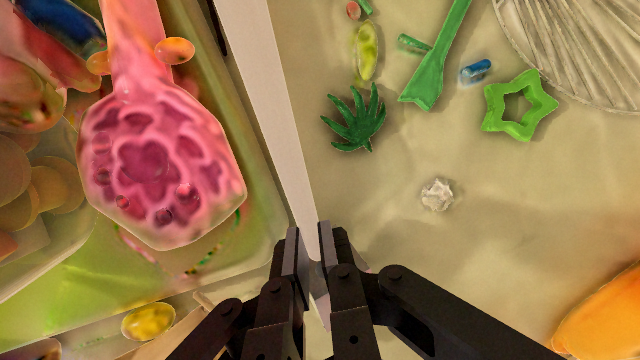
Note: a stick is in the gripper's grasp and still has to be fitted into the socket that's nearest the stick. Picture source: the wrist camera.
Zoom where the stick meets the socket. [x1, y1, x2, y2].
[260, 190, 380, 310]
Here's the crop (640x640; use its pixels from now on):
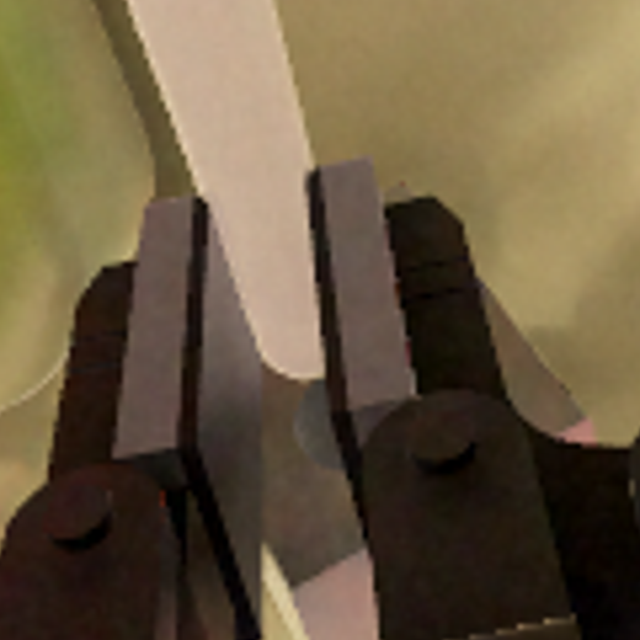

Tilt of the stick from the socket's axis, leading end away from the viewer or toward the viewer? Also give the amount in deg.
12 degrees toward

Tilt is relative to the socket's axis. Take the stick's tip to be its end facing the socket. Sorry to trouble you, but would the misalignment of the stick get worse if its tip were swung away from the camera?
No

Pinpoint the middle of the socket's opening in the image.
[354, 416]

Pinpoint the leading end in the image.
[315, 365]

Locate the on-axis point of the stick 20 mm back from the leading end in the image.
[268, 213]

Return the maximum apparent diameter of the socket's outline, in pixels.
123

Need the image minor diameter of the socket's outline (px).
105

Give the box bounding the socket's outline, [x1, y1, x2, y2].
[294, 364, 415, 472]

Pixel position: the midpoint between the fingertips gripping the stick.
[283, 296]

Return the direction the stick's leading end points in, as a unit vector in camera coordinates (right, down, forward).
[0.23, 0.87, 0.44]

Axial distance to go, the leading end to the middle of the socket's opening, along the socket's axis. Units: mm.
13.3 mm

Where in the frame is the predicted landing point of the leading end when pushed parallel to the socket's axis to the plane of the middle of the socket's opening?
[338, 437]

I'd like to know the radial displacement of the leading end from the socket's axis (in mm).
3.0
